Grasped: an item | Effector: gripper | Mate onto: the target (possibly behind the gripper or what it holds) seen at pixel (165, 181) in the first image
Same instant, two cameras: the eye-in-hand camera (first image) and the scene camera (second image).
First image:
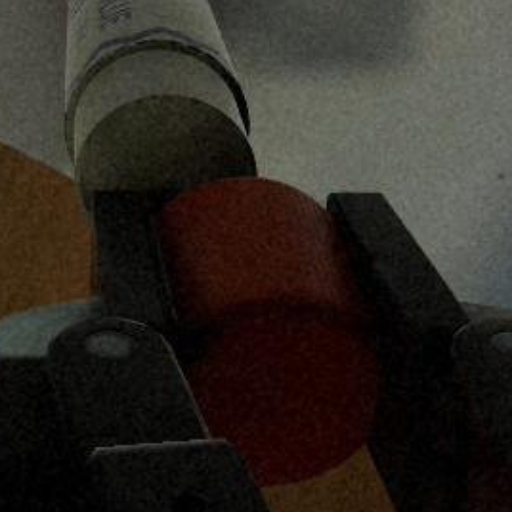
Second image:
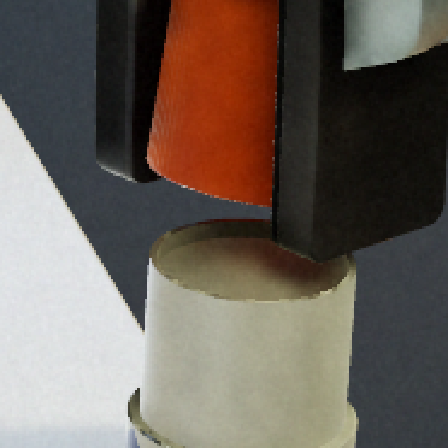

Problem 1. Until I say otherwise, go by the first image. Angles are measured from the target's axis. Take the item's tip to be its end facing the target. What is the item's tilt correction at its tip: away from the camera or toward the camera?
The tip needs 10° away from the camera.
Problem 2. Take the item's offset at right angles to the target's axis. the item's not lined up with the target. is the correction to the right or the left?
to the left
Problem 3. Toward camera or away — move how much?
11.4 mm toward the camera.
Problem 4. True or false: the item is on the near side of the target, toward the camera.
False
